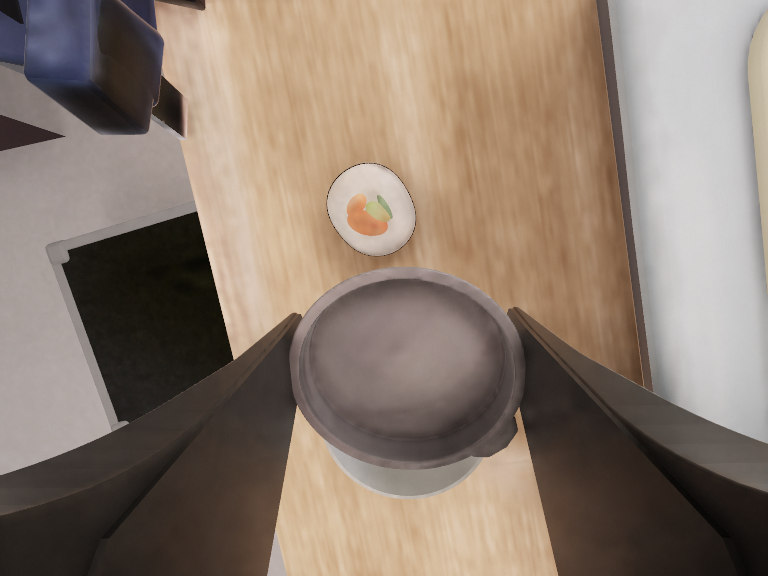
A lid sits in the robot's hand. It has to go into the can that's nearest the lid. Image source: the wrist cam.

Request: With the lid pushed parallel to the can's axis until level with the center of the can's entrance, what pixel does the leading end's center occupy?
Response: (406, 340)
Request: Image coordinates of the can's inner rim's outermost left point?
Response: (322, 413)
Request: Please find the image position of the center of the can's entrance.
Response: (405, 417)
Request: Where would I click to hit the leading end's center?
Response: (406, 359)
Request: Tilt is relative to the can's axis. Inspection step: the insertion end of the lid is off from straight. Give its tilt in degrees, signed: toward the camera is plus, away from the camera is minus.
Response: 15°
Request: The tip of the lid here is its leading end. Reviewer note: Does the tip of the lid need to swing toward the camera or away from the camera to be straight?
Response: The tip needs to swing 15° away from the camera.
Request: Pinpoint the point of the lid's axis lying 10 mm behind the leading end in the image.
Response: (405, 378)
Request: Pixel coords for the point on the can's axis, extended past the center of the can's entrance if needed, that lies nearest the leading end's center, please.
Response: (404, 450)
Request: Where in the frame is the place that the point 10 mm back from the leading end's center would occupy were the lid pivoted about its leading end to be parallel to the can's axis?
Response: (405, 369)
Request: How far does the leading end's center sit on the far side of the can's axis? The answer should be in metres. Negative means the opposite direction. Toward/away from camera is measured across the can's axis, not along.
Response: -0.0289
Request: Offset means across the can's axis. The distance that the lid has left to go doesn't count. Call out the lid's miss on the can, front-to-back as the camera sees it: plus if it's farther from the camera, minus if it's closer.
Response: -28.9 mm
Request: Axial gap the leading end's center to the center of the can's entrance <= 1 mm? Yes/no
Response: no
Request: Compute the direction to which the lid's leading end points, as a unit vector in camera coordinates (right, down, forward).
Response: [0.07, -0.39, 0.92]
